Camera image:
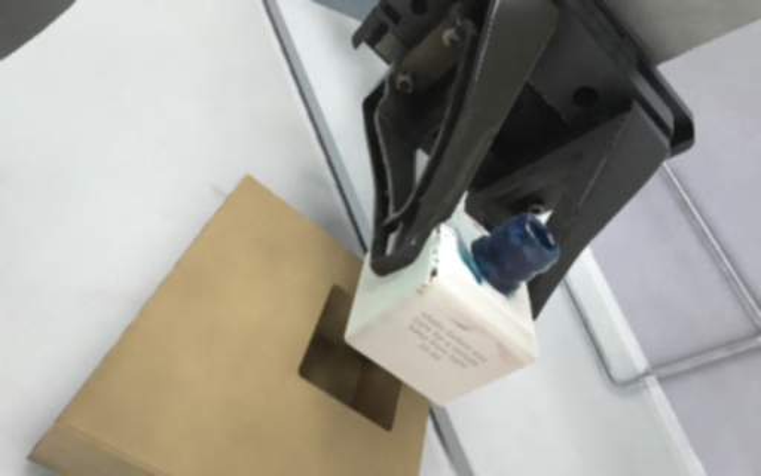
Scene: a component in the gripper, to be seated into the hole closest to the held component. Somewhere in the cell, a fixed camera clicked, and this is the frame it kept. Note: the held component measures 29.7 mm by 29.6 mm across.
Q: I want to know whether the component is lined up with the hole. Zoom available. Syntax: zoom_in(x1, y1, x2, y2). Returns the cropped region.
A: zoom_in(180, 36, 620, 476)
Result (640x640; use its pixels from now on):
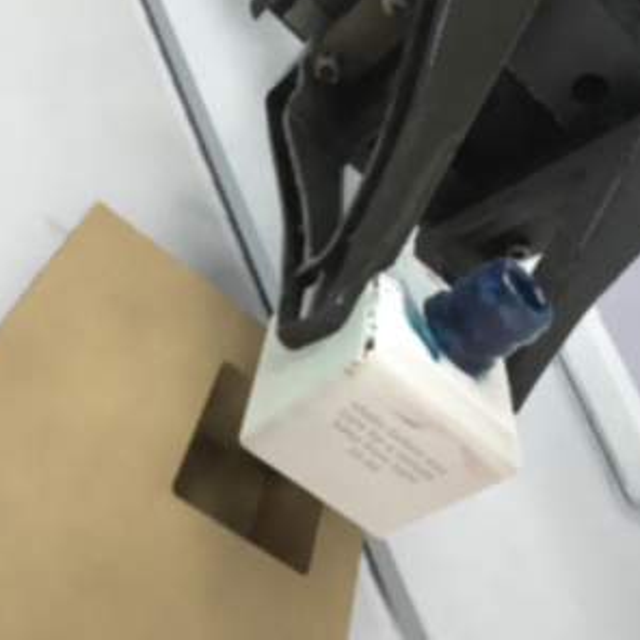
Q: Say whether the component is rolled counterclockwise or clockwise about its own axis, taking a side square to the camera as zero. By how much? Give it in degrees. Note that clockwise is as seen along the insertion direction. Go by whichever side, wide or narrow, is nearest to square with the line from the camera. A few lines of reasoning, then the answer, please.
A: Across its leading end, its midline runs from (253, 374) to (383, 469)
Square to the camera, that would run from (273, 348) to (370, 502)
So it's rolled about 34° counterclockwise
Final answer: Counterclockwise, 34°
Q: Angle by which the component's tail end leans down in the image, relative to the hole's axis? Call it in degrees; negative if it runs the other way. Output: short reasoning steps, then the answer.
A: Leading end at (321, 423)
30 mm back along its center line: (462, 331)
If it were straight, that would be at (461, 346)
The difference has a component of 13.2 px up in the image
At about 7.18 px/mm, that's 13.2 / 7.18 = 1.8 mm
Its tail end leans asin(1.8 / 30) = 3° that way, so its leading end points down in the image
Final answer: -3
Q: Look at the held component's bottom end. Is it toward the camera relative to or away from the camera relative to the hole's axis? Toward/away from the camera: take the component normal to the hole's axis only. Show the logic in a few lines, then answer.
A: Leading end at (321, 423), hole at (263, 463)
Gap along the axis ≈ 21.6 mm
Pushed straight in, it lands at (245, 465)
Its miss has a component of 17.3 px toward the camera
Scale that way ≈ 4.01 px/mm
Offset = 17.3 / 4.01 = 4.3 mm
Final answer: Toward
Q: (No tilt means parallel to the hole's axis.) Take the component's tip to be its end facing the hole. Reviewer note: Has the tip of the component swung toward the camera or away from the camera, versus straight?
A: The tip has swung 5° toward the camera.
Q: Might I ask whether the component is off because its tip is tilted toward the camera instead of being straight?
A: Yes
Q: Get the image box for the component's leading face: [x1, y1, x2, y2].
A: [233, 316, 386, 544]
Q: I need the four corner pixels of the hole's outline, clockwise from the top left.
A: (223, 358), (336, 440), (307, 578), (169, 492)
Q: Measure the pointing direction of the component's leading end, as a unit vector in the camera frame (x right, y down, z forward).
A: [-0.65, 0.54, 0.53]
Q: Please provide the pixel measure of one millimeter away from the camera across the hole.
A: 3.9
